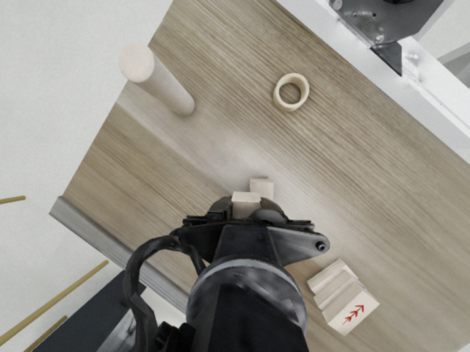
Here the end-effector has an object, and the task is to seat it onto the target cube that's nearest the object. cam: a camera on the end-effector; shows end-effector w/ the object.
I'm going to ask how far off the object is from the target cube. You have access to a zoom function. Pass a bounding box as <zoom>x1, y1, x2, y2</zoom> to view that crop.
<zoom>190, 140, 290, 240</zoom>
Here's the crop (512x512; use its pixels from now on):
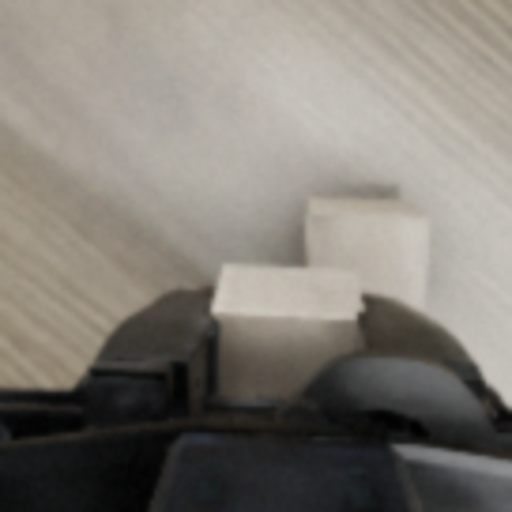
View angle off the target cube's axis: 15°
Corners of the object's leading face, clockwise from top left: (223, 263), (354, 269), (347, 390), (220, 383)
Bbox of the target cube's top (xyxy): [306, 213, 431, 332]
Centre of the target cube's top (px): (368, 273)
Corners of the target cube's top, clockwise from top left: (310, 213), (431, 216), (425, 332), (306, 328)
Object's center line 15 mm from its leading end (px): (285, 357)

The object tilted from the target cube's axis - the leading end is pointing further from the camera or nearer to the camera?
Nearer

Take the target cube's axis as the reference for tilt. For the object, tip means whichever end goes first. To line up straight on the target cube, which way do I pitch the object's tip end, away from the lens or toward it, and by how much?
Away from the lens, 4°
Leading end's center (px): (285, 327)

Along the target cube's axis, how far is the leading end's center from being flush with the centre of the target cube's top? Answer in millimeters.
Unclear at this size: probably 15 to 34 mm. A closer look would help.
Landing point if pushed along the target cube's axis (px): (285, 304)
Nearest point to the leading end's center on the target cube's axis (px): (377, 293)
